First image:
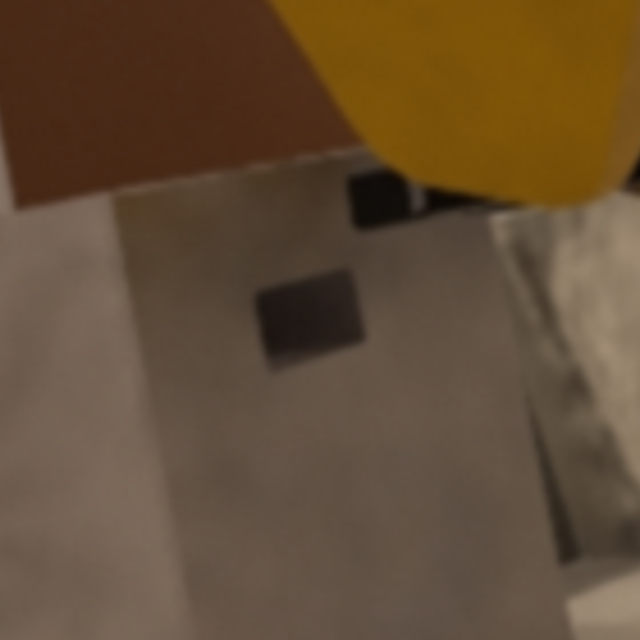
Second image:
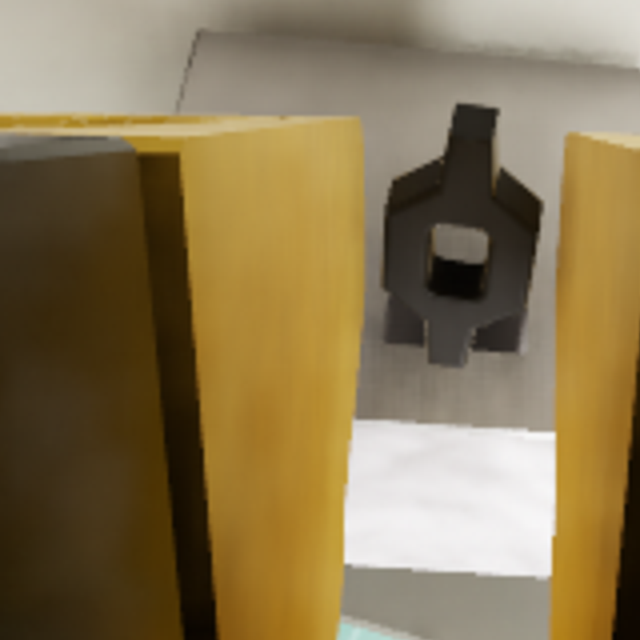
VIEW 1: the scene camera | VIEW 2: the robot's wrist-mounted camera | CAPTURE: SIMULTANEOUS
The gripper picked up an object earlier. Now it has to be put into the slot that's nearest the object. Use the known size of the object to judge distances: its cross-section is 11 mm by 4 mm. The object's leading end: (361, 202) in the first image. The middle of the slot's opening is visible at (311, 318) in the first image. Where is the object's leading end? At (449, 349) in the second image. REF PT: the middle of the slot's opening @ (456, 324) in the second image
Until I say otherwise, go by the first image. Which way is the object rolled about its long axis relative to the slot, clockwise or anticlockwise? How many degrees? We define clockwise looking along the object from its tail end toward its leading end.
6 deg clockwise

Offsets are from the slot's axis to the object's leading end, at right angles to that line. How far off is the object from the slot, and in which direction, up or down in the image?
7 mm up

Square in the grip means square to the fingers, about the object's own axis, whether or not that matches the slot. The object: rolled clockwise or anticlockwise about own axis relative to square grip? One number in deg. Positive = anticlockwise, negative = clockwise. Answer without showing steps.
-6

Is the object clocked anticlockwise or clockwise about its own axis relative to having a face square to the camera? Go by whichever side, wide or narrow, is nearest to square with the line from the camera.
Clockwise
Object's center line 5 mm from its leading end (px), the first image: (424, 190)
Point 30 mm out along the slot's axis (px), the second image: (493, 48)
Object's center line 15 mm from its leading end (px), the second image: (463, 215)
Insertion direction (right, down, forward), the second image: [-0.10, 0.71, 0.70]
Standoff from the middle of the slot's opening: 5 mm
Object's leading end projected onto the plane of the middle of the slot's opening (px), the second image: (443, 389)
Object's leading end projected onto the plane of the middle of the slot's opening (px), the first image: (298, 214)
